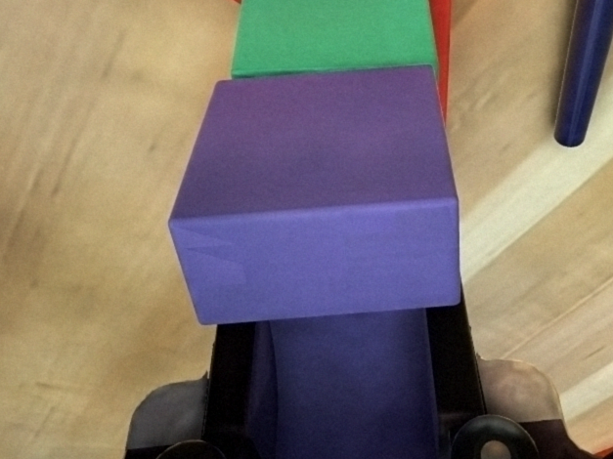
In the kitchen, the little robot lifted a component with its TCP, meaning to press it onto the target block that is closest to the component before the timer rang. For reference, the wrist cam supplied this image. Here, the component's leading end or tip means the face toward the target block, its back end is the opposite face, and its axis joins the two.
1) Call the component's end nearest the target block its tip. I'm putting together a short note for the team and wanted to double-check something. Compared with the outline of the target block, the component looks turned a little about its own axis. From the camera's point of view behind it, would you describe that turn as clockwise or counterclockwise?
Counterclockwise
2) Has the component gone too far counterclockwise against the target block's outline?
Yes
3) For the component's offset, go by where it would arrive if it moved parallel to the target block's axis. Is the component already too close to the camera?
Yes
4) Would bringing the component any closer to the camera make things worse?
Yes
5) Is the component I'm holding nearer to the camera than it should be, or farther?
It's nearer than it should be.
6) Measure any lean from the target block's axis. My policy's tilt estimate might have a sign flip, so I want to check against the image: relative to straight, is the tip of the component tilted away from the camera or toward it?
The tip is tilted away from the camera.
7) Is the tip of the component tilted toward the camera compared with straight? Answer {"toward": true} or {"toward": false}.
{"toward": false}
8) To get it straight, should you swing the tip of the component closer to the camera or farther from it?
closer
